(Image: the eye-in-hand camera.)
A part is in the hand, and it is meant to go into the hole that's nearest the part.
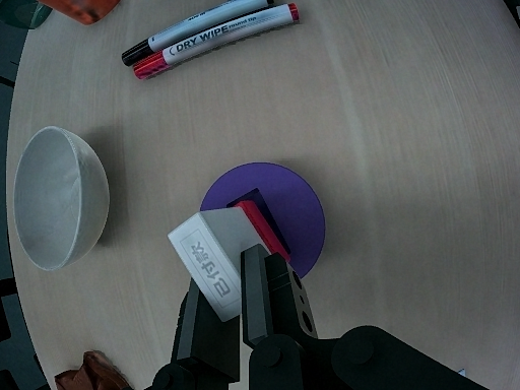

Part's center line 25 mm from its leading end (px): (245, 246)

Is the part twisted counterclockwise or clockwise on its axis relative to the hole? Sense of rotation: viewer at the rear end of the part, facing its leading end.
Counterclockwise
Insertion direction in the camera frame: [0.22, 0.03, 0.97]
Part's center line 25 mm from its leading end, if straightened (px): (245, 244)
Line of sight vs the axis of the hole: 14 degrees
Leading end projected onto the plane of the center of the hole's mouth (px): (259, 237)
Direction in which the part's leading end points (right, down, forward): [0.22, 0.00, 0.98]

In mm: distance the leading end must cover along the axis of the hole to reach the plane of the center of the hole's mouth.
Unclear from nearly end-on: roughly 0 to 10 mm. A side view would help.
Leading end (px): (258, 238)

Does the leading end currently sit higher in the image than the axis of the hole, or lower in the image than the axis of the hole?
Lower

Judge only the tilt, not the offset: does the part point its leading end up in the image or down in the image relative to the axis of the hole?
Up

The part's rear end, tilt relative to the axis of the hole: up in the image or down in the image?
Down

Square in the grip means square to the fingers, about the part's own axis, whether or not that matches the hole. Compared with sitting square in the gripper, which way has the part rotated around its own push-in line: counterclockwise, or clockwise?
It has rotated counterclockwise, by 6 degrees.
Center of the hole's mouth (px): (257, 228)
